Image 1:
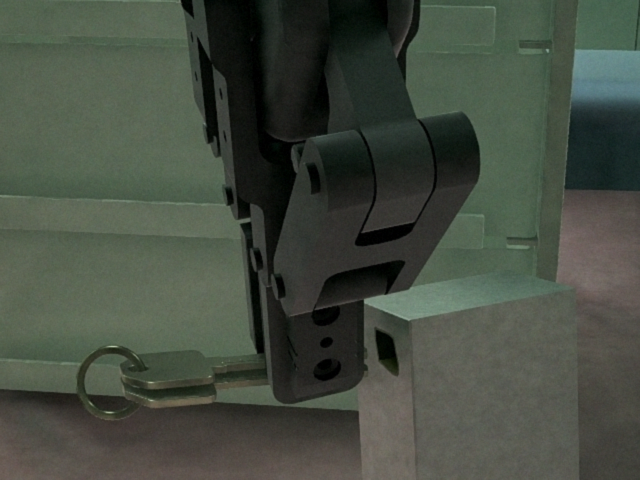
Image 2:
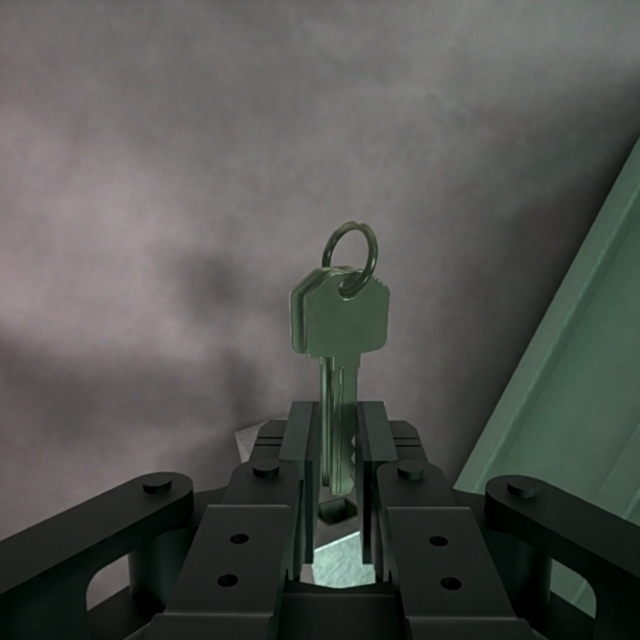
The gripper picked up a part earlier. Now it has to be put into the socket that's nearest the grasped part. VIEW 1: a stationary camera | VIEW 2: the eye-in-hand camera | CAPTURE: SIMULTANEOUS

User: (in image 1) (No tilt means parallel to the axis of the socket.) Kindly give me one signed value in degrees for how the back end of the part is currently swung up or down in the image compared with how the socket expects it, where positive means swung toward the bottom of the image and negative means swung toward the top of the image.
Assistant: -6°
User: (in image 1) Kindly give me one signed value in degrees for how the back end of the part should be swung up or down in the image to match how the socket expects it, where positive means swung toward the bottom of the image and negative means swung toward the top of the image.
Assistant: +6°
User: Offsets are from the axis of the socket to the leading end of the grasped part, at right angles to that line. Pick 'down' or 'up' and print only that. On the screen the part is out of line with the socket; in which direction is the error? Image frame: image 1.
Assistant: down
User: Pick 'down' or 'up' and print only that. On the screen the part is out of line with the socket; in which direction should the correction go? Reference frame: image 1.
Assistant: up
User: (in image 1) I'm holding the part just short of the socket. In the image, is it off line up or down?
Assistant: down
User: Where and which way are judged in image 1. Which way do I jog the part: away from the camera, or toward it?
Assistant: toward
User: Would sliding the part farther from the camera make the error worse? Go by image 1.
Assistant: Yes
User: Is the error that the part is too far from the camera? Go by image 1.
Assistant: Yes
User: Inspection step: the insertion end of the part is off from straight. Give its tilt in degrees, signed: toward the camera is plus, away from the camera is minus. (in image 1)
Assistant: 6°
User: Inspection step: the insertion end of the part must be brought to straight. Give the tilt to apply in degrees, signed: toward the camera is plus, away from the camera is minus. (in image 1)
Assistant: -6°
